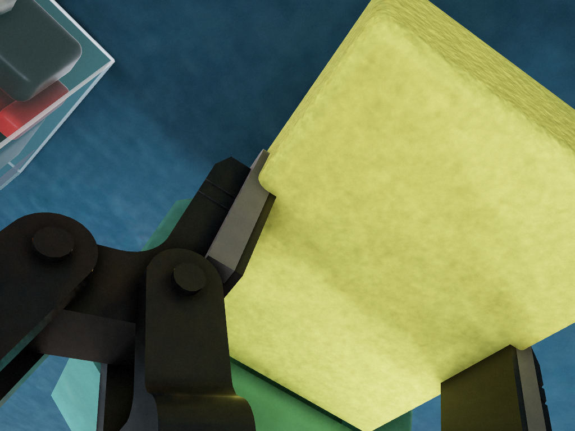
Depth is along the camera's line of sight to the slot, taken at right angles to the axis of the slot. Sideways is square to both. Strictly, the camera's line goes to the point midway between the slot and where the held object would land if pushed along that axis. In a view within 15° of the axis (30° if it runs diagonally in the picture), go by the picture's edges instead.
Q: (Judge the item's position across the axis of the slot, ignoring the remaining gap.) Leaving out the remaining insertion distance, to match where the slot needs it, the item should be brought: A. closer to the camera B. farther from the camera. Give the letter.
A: B
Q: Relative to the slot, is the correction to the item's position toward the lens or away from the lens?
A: Away from the lens
